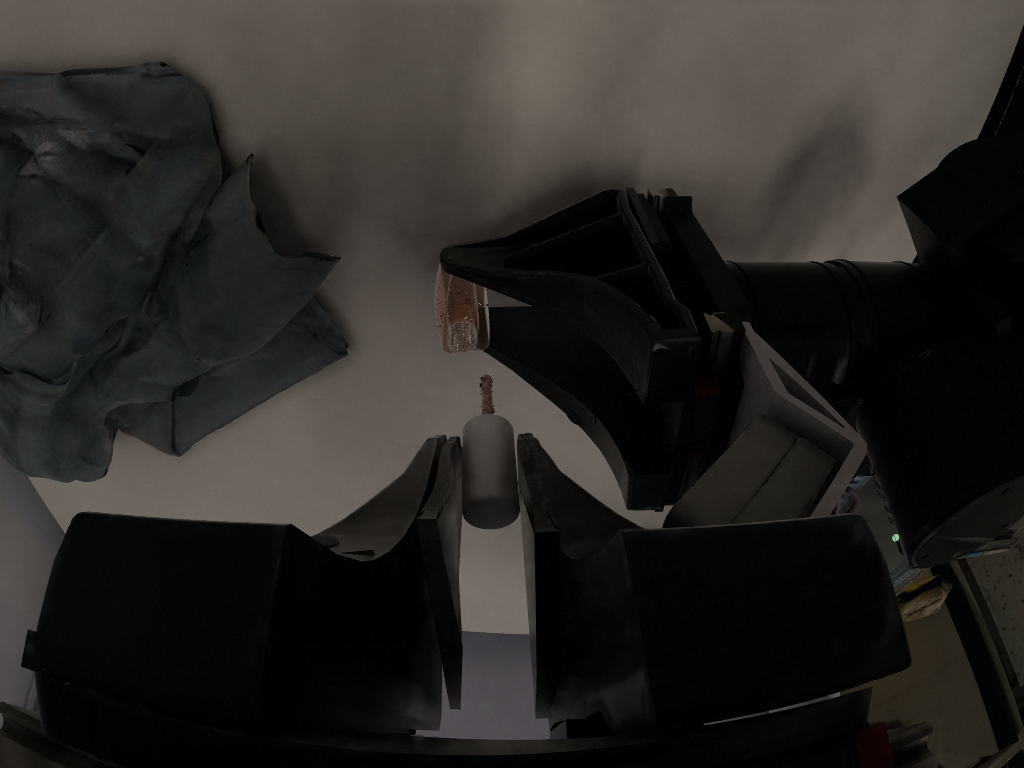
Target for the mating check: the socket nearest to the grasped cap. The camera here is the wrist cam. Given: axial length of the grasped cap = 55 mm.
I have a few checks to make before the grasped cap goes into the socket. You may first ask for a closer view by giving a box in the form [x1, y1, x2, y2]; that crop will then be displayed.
[370, 280, 580, 490]
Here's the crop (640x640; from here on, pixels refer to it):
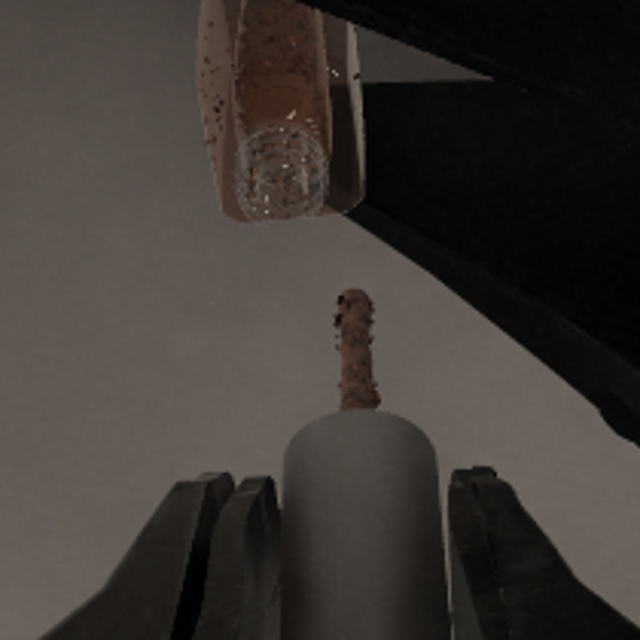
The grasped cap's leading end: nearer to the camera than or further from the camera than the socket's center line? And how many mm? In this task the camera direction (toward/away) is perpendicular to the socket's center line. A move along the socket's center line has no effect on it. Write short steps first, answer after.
Leading end at (353, 299), socket at (280, 198)
Gap along the axis ≈ 28.2 mm
Pushed straight in, it lands at (352, 145)
Its miss has a component of 54.3 px nearer to the camera
Scale that way ≈ 6.59 px/mm
Offset = 54.3 / 6.59 = 8.2 mm
So: 8.2 mm nearer
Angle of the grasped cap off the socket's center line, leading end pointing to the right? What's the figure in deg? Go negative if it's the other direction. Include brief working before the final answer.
Leading end at (353, 299)
30 mm back along its center line: (360, 504)
If it were straight, that would be at (355, 510)
The difference has a component of 4.6 px to the right
At about 10.76 px/mm, that's 4.6 / 10.76 = 0.4 mm
Its back end leans asin(0.4 / 30) = 1° that way, so its leading end points to the left
So: -1
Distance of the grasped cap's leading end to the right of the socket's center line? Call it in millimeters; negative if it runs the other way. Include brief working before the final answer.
Leading end at (353, 299), socket at (280, 198)
Gap along the axis ≈ 28.2 mm
Pushed straight in, it lands at (352, 145)
Its miss has a component of 70.3 px to the right
Scale that way ≈ 8.2 px/mm
Offset = 70.3 / 8.2 = 8.6 mm
So: +8.6
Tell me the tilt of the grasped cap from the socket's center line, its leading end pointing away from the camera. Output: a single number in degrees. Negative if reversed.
+2
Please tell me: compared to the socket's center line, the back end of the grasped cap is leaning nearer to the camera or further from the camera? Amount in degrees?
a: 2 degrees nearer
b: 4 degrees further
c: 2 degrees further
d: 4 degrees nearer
a
